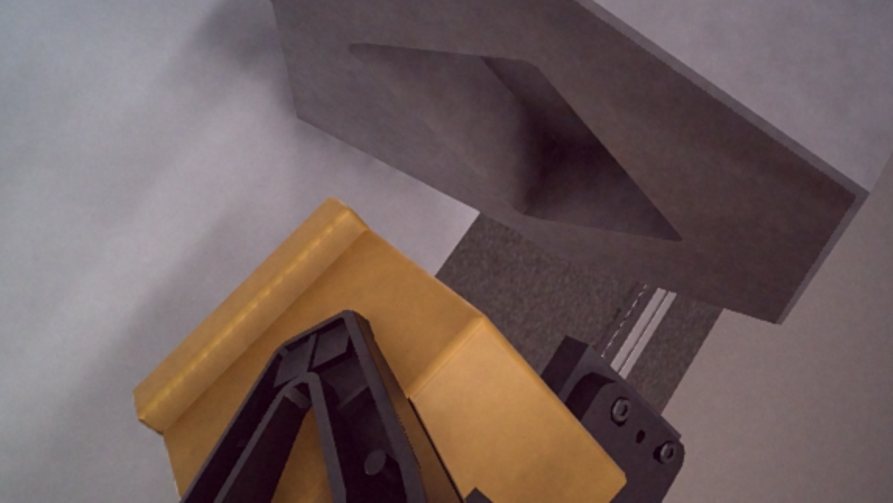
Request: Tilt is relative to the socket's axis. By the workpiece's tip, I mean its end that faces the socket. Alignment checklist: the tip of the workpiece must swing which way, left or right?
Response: left
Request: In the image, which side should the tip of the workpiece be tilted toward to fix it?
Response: Left
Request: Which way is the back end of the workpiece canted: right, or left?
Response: It's canted left.
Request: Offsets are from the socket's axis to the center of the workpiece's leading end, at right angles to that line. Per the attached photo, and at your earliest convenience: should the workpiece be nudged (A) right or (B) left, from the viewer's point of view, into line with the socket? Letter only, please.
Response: B
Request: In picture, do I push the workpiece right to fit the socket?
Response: No
